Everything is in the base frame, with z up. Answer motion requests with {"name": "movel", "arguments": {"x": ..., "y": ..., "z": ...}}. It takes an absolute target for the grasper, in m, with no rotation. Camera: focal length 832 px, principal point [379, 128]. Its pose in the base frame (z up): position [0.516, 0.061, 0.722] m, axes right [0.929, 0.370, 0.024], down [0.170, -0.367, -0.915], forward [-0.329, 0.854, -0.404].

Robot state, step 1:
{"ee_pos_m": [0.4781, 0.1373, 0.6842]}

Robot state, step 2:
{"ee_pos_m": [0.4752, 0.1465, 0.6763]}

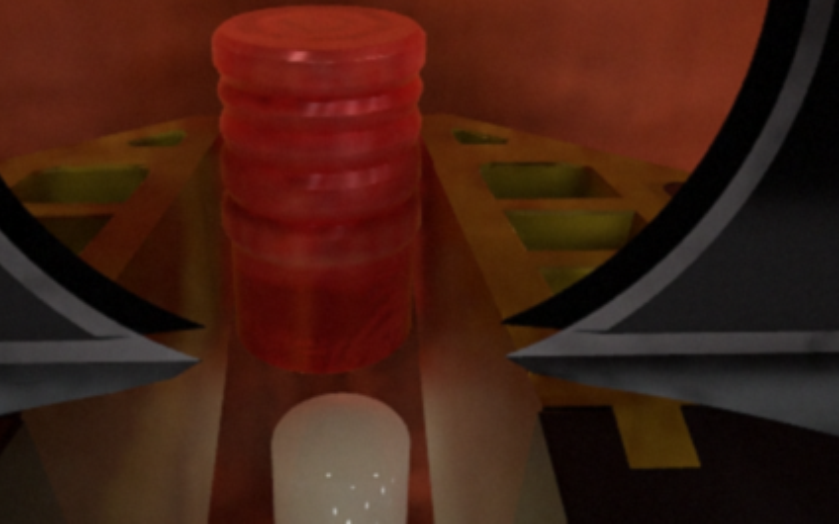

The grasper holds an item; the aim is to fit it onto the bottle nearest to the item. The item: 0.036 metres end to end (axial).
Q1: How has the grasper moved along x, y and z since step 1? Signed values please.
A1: [-0.0029, 0.0092, -0.0079]
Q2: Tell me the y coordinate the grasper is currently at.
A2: 0.1465 m
